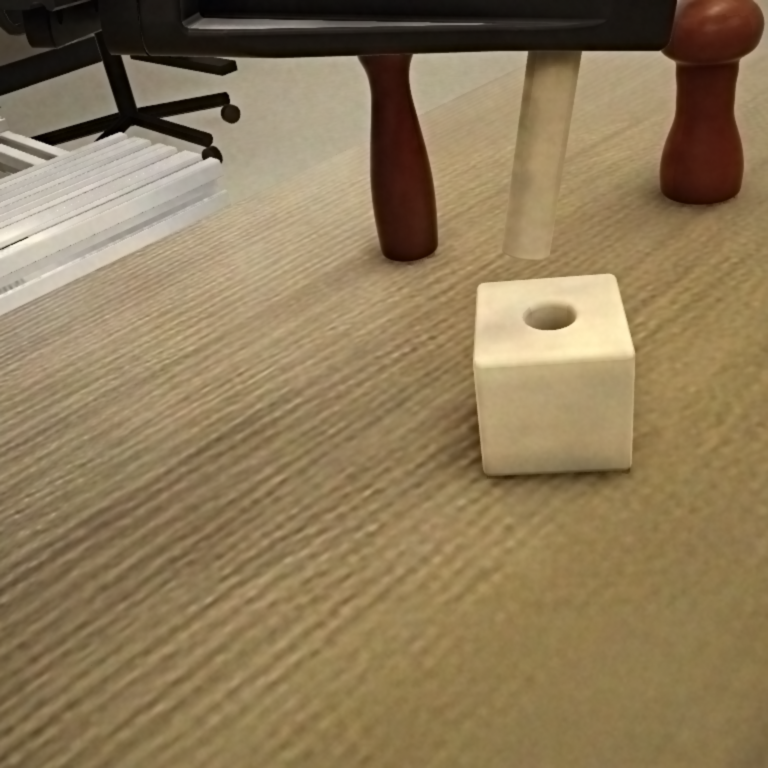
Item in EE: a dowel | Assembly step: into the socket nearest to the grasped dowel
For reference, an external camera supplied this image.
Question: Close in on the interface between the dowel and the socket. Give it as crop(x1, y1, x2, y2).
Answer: crop(340, 40, 670, 370)
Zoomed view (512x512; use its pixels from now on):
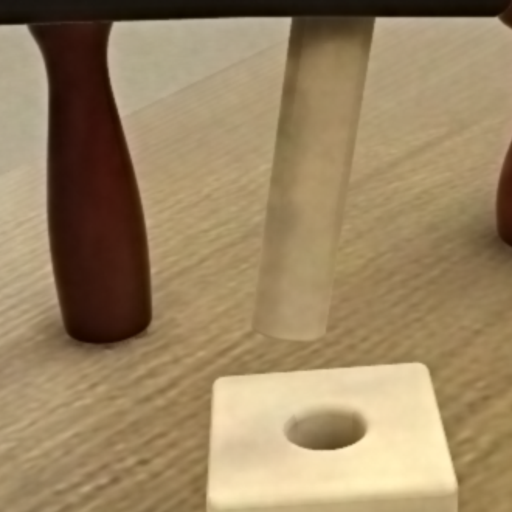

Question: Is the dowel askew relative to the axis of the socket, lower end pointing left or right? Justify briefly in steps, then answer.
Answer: Lower end at x=287, y=330
30 mm back along its center line: x=325, y=70
If it were straight, that would be at x=275, y=81
The difference has a component of 51.4 px right
At about 9.38 px/mm, that's 51.4 / 9.38 = 5.5 mm
Its top leans asin(5.5 / 30) = 11° that way, so its lower end points left
So: Left

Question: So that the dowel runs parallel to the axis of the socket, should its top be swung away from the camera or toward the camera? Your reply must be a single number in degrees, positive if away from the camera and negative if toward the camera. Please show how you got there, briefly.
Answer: If it were straight, the dowel would be seen about 62° from end-on
It's seen about 72° from end-on
Its top leans 72 - 62 = 10° away from the camera, so its lower end points toward the camera
So: -10

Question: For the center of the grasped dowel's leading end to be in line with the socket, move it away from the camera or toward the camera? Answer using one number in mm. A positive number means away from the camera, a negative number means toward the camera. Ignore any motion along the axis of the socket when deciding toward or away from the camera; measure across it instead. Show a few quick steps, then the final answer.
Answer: Lower end at x=287, y=330, socket at x=325, y=425
Gap along the axis ≈ 13.5 mm
Pushed straight in, it lands at x=292, y=426
Its miss has a component of 0.2 px away from the camera
Scale that way ≈ 4.18 px/mm
Offset = 0.2 / 4.18 = 0.0 mm
So: 0.0

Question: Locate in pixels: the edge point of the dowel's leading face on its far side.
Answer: x=286, y=319

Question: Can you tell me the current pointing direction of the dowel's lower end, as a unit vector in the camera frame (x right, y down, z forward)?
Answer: [-0.07, 0.89, 0.46]
